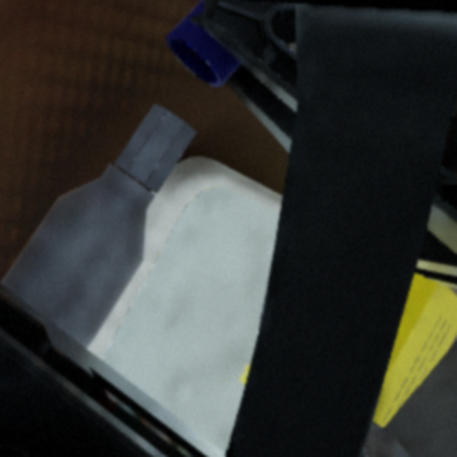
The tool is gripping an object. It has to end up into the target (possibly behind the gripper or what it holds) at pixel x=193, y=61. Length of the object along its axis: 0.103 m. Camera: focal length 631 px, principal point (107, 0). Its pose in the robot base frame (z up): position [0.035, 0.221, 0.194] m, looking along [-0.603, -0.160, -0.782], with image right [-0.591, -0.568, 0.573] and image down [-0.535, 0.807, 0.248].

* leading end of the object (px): (174, 119)
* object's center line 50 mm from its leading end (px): (61, 290)
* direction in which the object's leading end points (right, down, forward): [0.57, -0.79, 0.23]
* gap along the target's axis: 10.9 mm
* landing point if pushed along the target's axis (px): (202, 89)
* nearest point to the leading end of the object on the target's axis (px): (163, 92)

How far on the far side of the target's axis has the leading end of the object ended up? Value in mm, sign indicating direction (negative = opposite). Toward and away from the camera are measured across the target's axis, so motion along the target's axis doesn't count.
14.1

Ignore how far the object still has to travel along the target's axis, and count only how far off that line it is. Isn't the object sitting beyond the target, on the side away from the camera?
Yes

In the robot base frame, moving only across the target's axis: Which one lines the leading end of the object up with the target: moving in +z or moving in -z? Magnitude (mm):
+z, 5.1 mm

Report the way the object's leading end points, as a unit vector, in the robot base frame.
[-0.05, -1.00, -0.05]

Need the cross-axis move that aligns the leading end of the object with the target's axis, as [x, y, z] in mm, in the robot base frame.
[14.4, -2.7, 5.1]

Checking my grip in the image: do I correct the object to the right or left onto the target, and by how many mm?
Left, 6.5 mm

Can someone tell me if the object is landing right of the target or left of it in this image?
It's landing right of it.

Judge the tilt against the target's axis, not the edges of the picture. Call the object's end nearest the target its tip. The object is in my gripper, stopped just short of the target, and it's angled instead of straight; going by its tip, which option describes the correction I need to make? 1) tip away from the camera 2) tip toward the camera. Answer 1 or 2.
1

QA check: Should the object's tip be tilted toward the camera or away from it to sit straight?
The tip should be tilted 3° away from the camera.

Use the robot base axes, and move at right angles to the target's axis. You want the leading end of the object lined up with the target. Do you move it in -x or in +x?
+x
